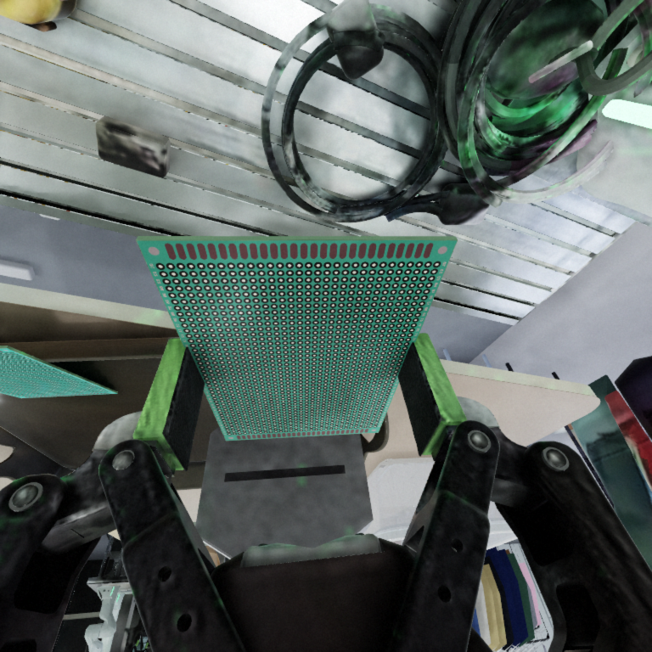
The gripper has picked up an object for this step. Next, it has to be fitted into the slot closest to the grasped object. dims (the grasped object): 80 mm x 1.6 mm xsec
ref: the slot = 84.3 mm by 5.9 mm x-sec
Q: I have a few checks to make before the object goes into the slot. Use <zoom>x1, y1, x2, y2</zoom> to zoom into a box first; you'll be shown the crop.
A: <zoom>110, 170, 470, 530</zoom>
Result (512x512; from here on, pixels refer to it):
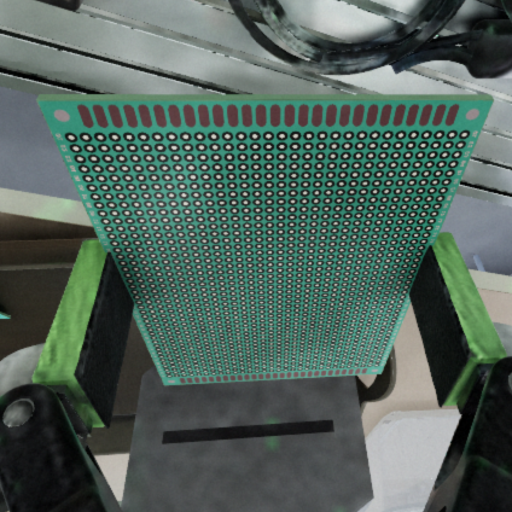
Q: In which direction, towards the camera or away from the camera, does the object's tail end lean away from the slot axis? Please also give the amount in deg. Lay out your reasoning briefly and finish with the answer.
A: If it were straight, the object would be seen about 24° from end-on
It's seen about 23° from end-on
Its tail end leans 24 - 23 = 1° towards the camera, so its leading end points away from the camera
So: 1 degree towards
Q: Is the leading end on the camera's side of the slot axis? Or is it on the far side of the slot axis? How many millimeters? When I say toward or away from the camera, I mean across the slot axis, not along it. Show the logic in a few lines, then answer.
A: Leading end at [275, 377], slot at [249, 431]
Gap along the axis ≈ 75.1 mm
Pushed straight in, it lands at [276, 442]
Its miss has a component of 14.8 px towards the camera
Scale that way ≈ 2.12 px/mm
Offset = 14.8 / 2.12 = 7.0 mm
So: 7.0 mm to the camera's side
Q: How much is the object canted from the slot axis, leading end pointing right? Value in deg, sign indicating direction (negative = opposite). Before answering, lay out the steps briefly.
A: Leading end at [275, 377]
50 mm back along its center line: [275, 306]
If it were straight, that would be at [273, 304]
The difference has a component of 1.5 px right
At about 3.46 px/mm, that's 1.5 / 3.46 = 0.4 mm
Its tail end leans asin(0.4 / 50) = 0° that way
So: 0
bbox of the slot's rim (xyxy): [161, 419, 334, 444]
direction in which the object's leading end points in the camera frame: [-0.05, 0.66, 0.75]
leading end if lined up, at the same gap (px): [239, 364]
